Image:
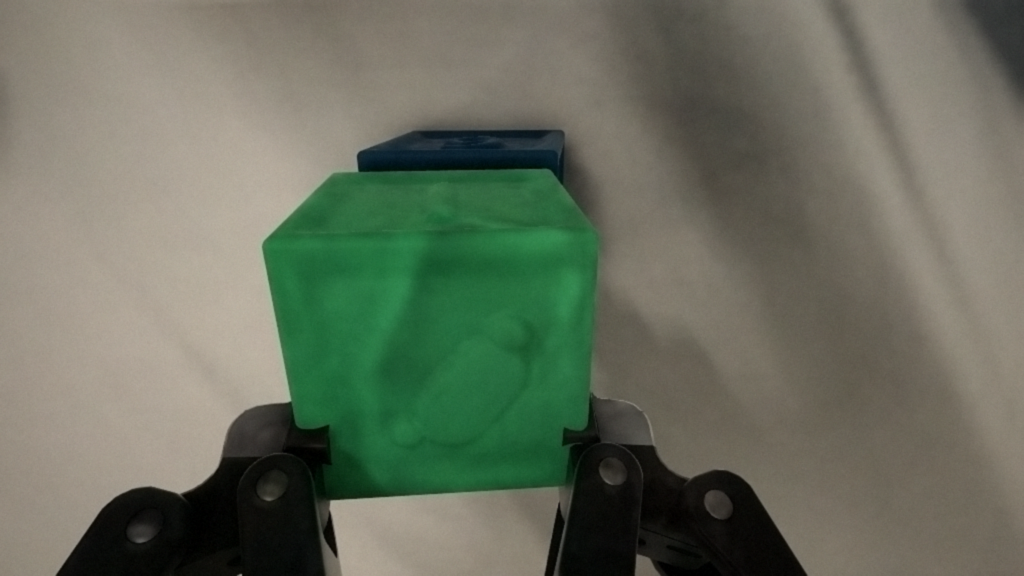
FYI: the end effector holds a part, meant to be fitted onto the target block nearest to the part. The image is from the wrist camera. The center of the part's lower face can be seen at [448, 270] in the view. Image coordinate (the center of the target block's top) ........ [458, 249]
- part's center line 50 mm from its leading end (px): [441, 371]
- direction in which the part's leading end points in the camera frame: [-0.08, -0.40, 0.91]
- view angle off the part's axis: 22°
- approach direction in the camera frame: [0.12, -0.37, 0.92]
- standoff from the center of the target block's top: 11.0 mm
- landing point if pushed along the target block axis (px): [457, 257]

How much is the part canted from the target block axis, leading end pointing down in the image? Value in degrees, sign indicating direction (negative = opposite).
-1

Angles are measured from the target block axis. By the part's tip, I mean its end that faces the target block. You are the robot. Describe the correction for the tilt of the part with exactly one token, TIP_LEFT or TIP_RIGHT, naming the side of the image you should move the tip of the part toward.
TIP_RIGHT

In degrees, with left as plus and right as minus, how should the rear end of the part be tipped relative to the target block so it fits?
+12°

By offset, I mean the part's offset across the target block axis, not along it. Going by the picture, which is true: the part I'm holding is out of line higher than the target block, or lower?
lower

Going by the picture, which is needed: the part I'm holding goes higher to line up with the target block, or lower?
higher
